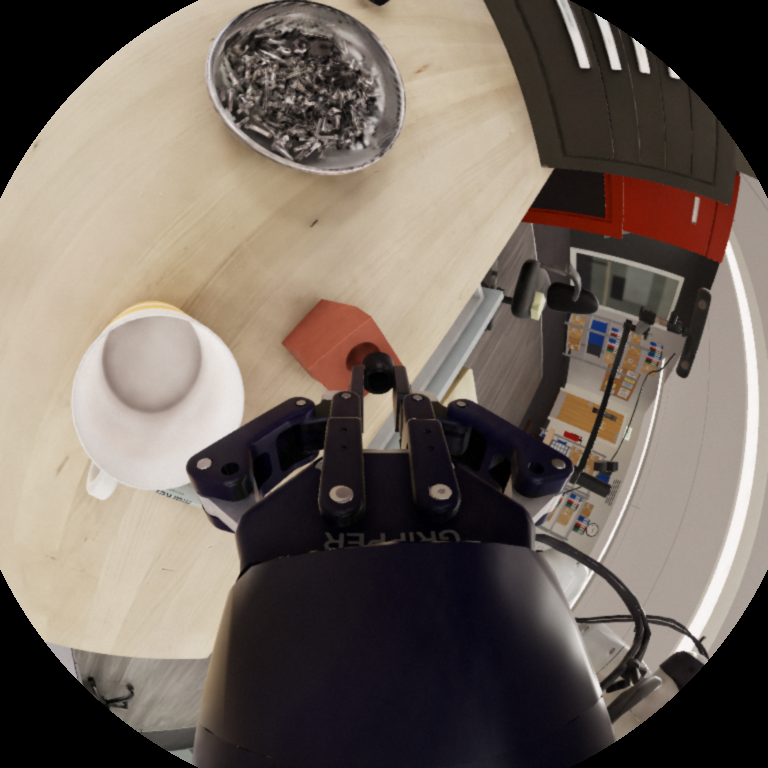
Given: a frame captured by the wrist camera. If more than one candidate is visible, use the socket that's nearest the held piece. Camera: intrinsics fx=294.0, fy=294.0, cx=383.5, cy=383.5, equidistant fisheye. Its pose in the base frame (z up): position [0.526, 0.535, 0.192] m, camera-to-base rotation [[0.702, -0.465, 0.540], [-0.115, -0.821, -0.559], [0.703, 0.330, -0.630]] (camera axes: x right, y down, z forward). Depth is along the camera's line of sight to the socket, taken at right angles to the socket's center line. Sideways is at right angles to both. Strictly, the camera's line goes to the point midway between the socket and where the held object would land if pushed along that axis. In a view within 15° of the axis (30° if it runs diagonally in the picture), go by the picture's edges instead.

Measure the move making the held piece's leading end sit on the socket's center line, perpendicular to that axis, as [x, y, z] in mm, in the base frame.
[-6.0, 4.4, -2.0]
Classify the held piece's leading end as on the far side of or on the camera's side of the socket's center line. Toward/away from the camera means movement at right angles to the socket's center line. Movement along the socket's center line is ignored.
far side
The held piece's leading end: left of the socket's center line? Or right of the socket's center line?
right
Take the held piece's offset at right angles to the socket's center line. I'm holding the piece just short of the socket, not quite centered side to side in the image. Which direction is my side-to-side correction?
Leftward.
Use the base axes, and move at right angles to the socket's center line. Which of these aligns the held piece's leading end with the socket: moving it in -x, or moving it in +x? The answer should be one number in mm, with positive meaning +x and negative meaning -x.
-6.0
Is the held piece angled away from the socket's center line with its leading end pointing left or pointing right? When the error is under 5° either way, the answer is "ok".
right
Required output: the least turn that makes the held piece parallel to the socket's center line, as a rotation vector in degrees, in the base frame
[-1, 23, 0]
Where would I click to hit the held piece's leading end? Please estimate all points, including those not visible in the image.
[377, 366]
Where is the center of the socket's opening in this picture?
[363, 359]
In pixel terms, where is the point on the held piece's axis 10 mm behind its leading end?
[378, 374]
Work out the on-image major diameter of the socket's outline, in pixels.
38
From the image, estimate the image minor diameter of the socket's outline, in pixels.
31
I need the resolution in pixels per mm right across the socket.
1.6
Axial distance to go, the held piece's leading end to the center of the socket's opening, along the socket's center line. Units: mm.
5.0 mm
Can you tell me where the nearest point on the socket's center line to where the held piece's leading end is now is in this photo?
[367, 363]
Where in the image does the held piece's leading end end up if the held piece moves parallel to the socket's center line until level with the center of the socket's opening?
[374, 362]
